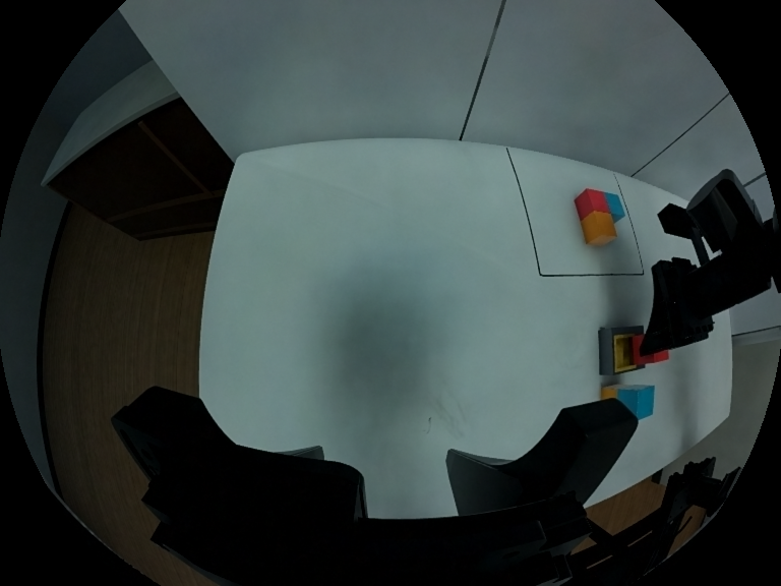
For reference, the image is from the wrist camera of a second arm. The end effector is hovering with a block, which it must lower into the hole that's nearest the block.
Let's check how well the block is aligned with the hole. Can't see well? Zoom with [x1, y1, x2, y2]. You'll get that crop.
[580, 300, 690, 410]
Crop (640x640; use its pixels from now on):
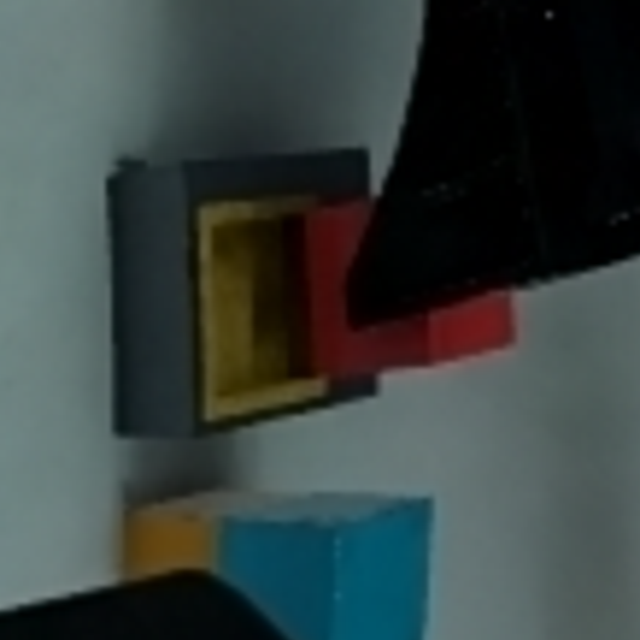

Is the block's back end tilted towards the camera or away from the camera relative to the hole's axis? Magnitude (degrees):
1° towards

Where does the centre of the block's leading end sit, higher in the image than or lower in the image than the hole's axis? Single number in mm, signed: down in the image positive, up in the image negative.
-2

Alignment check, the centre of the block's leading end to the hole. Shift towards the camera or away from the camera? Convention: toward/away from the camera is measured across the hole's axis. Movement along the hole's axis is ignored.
Towards

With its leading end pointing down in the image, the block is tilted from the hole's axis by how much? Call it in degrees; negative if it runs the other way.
3

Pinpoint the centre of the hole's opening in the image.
(265, 303)

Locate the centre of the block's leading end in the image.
(355, 287)

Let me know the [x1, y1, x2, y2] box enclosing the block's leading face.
[303, 202, 402, 378]

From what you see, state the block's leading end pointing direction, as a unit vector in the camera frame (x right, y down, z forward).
[0.02, 0.26, 0.96]

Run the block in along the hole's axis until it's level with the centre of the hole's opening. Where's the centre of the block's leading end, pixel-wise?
(314, 291)

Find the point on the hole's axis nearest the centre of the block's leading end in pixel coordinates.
(307, 300)
